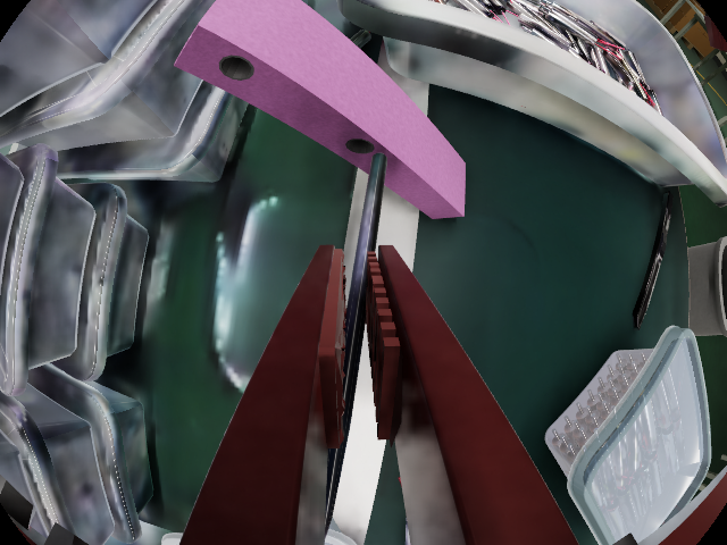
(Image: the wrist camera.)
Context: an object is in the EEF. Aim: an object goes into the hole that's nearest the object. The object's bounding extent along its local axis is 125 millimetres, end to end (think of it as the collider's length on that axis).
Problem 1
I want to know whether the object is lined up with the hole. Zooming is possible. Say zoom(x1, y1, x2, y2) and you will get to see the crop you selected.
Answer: zoom(320, 120, 440, 240)
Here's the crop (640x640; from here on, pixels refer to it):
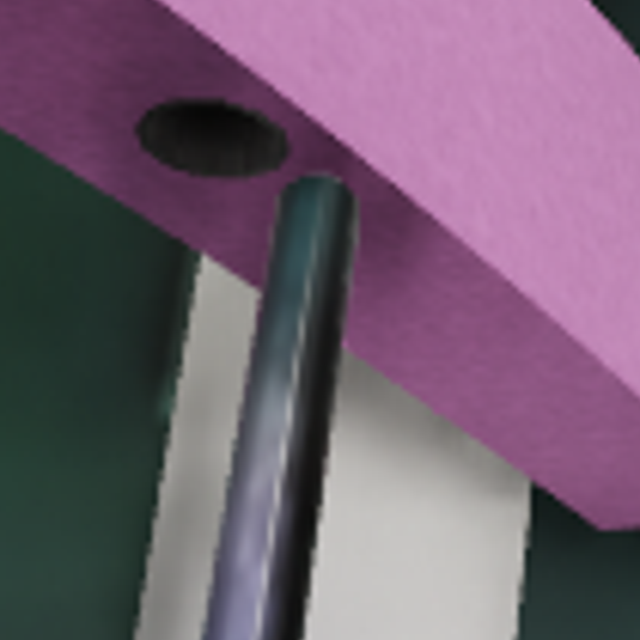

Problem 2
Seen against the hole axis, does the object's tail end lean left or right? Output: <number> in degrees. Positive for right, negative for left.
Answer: -1

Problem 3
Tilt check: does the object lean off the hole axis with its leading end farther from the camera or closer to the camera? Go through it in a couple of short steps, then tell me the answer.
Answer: If it were straight, the object would be seen about 60° from end-on
It's seen about 47° from end-on
Its tail end leans 60 - 47 = 13° closer to the camera, so its leading end points farther from the camera
=> Farther

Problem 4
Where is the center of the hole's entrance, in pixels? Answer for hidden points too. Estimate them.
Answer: [212, 140]

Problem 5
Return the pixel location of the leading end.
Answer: [320, 192]

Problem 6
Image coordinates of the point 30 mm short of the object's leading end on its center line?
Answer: [263, 570]

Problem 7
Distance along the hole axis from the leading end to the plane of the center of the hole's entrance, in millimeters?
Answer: 3.2 mm

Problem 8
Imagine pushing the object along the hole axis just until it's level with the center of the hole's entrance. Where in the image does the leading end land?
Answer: [325, 154]

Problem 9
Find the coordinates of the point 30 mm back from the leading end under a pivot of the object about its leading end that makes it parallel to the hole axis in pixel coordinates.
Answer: [264, 615]
